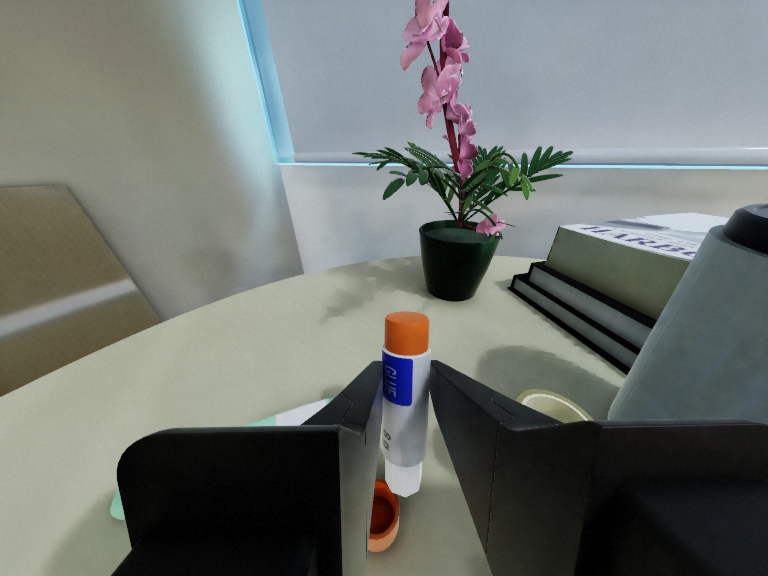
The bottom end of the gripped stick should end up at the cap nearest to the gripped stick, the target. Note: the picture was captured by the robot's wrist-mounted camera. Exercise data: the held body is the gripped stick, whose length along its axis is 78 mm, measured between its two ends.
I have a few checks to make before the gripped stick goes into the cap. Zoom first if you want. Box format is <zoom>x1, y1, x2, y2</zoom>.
<zoom>280, 316, 540, 576</zoom>
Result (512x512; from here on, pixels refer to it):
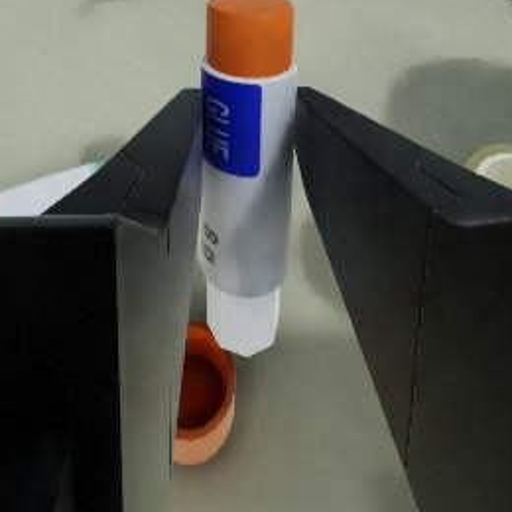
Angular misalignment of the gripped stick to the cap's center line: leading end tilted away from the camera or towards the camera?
towards
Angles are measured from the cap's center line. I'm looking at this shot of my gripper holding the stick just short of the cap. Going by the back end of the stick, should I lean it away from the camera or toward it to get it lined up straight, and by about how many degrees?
Toward the camera, 22°
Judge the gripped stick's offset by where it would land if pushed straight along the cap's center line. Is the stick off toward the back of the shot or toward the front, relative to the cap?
Toward the back
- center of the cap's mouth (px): x=189, y=374
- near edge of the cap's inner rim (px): x=186, y=430
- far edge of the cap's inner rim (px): x=191, y=326
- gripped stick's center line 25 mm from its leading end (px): x=244, y=225
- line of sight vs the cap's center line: 17°
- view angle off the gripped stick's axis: 42°
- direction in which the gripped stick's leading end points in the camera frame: [-0.01, 0.99, 0.16]
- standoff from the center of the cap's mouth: 7.9 mm
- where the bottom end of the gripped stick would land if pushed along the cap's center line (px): x=241, y=334
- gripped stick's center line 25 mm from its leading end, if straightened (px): x=246, y=266
